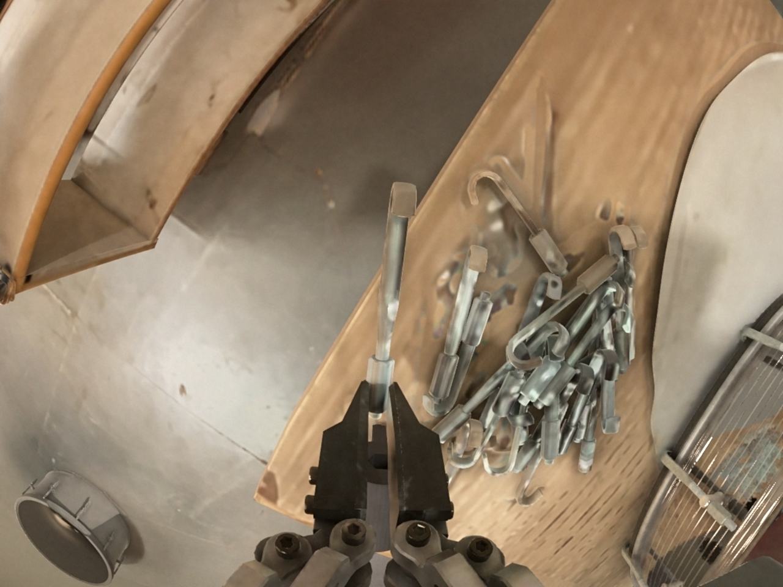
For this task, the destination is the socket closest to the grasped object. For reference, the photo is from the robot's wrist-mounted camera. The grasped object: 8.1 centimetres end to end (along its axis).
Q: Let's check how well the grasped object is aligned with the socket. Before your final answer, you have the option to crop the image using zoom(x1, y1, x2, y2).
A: zoom(250, 300, 460, 510)
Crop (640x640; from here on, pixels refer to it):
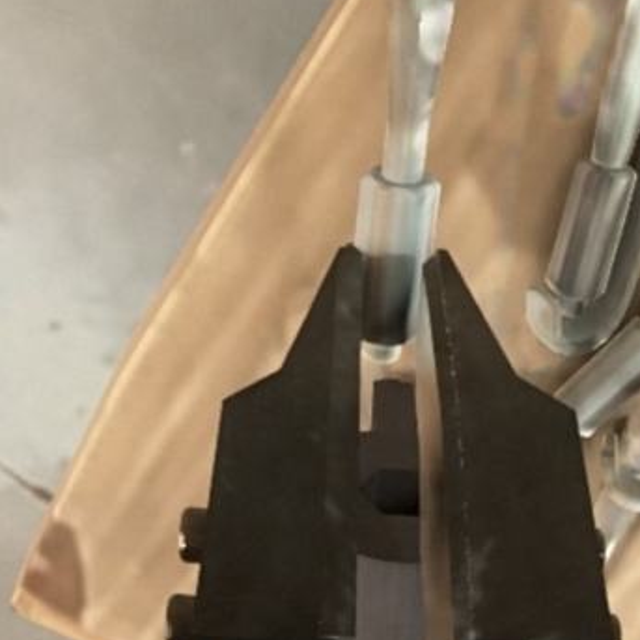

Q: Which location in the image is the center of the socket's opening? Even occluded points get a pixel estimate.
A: (402, 491)

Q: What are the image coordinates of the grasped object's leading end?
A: (380, 357)

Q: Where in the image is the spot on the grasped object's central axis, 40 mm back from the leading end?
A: (418, 33)

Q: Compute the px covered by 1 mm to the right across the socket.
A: 7.6

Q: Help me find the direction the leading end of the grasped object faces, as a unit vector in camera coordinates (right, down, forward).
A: [-0.12, 0.97, 0.23]

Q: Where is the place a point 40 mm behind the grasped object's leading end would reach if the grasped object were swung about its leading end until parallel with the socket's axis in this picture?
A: (413, 31)

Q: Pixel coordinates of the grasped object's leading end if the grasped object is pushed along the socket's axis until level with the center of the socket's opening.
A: (363, 524)

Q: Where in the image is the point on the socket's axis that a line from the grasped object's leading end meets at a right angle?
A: (421, 328)

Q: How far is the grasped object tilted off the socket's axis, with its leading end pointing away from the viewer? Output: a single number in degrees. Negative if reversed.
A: +1

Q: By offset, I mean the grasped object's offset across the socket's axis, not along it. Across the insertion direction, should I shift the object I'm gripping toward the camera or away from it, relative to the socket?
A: I should shift it away from the camera.

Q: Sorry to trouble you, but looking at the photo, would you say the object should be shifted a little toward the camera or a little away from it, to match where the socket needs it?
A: away

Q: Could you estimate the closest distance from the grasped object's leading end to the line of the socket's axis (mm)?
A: 9.3 mm
